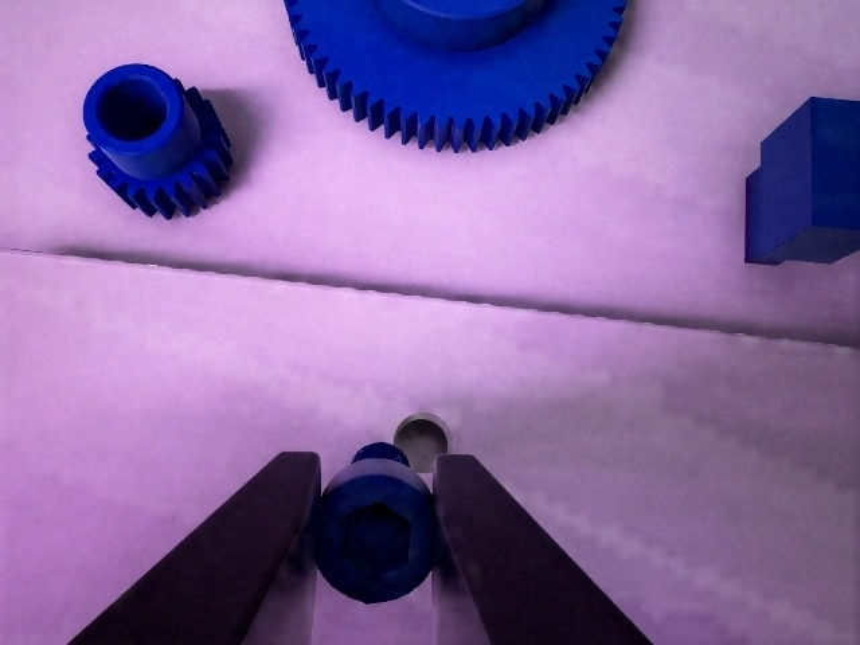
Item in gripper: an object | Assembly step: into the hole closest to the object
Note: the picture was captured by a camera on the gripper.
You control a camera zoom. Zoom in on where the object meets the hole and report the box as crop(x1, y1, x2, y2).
crop(270, 340, 520, 590)
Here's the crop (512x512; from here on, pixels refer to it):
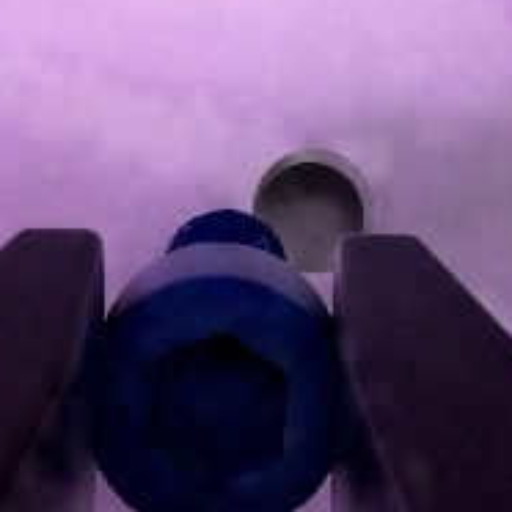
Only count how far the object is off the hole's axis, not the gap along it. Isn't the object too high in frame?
No
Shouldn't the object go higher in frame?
Yes
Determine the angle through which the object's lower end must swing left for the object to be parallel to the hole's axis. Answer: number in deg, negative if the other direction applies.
0
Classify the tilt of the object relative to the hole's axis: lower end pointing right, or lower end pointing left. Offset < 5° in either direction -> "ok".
ok
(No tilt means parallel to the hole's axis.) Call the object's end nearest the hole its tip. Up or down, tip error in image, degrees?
Up 13°
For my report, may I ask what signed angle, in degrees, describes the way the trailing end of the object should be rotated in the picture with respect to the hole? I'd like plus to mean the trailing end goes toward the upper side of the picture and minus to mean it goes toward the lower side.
+13°
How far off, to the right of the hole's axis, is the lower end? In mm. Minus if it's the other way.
-6.2
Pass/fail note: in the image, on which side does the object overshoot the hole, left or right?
Left
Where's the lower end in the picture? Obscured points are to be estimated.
[225, 270]
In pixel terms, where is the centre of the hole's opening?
[314, 210]
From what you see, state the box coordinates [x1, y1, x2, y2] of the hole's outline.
[253, 149, 374, 271]
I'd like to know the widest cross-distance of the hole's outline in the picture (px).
122
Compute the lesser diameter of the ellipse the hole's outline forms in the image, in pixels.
119
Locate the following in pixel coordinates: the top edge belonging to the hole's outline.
[314, 149]
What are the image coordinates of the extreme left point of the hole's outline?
[253, 210]
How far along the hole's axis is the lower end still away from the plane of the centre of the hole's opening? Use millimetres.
Hard to tell when looking along the axis: probably 8 to 21 mm. A side view would settle it.
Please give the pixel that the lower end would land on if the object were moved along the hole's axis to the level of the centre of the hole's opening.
[229, 269]
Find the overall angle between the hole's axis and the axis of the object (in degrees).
13
